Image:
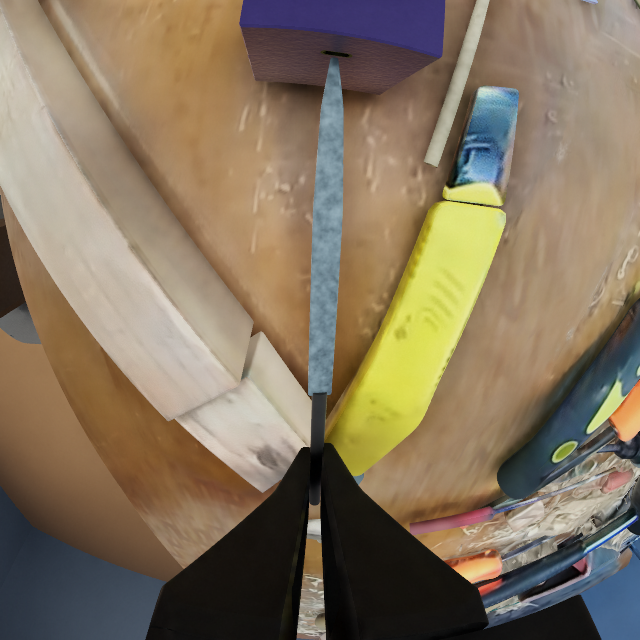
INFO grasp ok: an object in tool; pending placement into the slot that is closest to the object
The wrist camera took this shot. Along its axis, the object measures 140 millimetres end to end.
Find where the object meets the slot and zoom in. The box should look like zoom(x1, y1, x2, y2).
zoom(280, 0, 470, 190)
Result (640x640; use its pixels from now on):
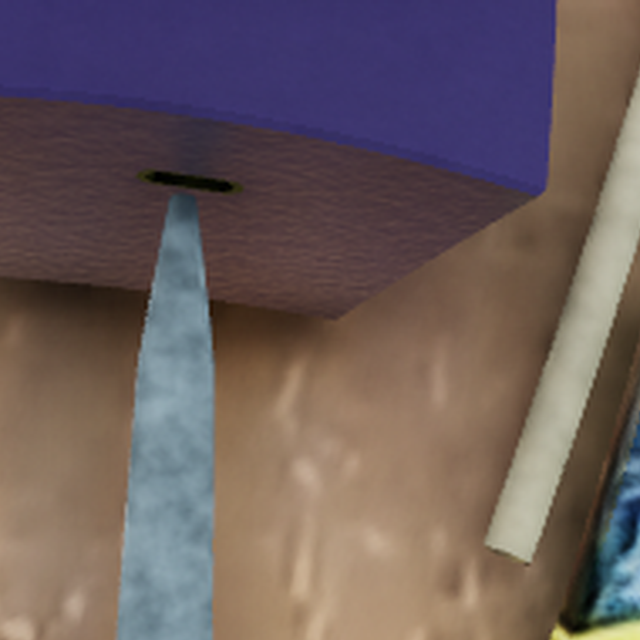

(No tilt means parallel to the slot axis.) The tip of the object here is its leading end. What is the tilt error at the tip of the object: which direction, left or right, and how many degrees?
Left, 4°

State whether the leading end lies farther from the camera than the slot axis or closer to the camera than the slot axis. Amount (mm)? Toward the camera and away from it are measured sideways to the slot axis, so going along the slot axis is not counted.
0 mm

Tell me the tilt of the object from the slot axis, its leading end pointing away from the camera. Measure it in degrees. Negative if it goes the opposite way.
0
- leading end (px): (182, 197)
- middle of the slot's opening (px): (190, 181)
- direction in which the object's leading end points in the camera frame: [0.04, -0.90, -0.43]
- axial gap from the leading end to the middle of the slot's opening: 1 mm
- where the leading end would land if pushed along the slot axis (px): (184, 183)
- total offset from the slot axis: 1 mm
